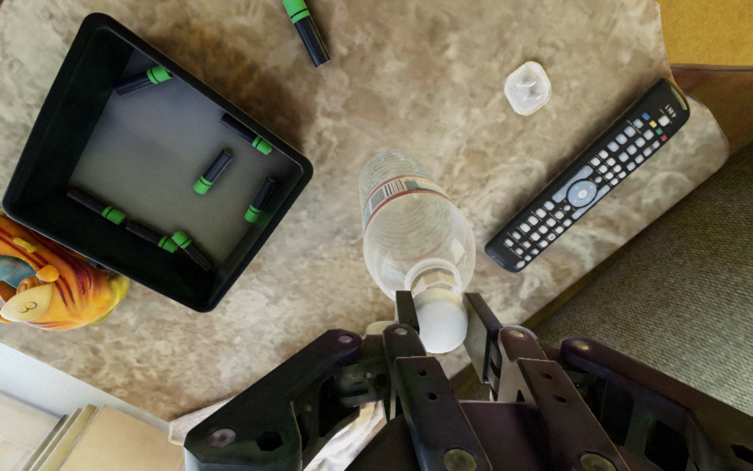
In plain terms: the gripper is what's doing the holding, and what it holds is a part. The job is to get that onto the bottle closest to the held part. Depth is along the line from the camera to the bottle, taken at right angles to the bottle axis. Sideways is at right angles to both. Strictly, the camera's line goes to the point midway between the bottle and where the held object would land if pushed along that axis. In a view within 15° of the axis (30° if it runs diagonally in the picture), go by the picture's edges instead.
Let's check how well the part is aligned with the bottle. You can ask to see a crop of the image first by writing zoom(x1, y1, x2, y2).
zoom(380, 270, 480, 370)
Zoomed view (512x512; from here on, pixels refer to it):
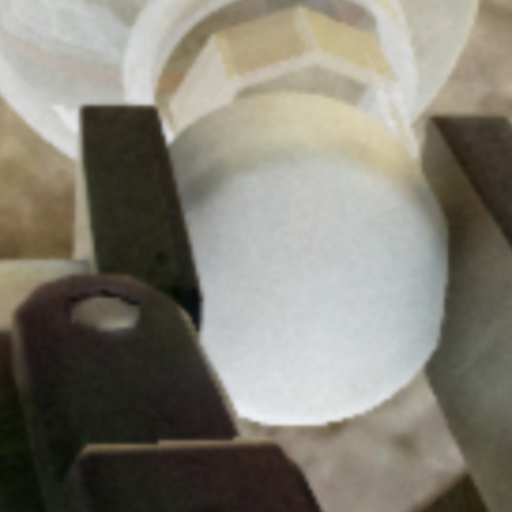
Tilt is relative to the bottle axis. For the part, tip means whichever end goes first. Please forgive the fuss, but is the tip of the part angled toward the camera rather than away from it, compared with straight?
No
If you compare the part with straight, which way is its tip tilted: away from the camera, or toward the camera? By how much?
Away from the camera, 14 degrees
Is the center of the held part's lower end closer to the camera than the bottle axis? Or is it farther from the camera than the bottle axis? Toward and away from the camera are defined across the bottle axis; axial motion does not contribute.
Farther
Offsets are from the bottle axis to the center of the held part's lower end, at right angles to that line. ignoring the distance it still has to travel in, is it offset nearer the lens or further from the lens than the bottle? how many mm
further from the lens, 3.3 mm
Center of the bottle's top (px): (302, 153)
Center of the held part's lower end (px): (281, 235)
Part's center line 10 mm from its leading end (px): (301, 284)
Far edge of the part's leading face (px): (331, 365)
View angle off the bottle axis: 37°
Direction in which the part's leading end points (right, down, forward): [-0.01, -0.20, 0.98]
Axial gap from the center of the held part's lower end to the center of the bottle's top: 5.7 mm
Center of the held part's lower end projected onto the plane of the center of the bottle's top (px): (268, 196)
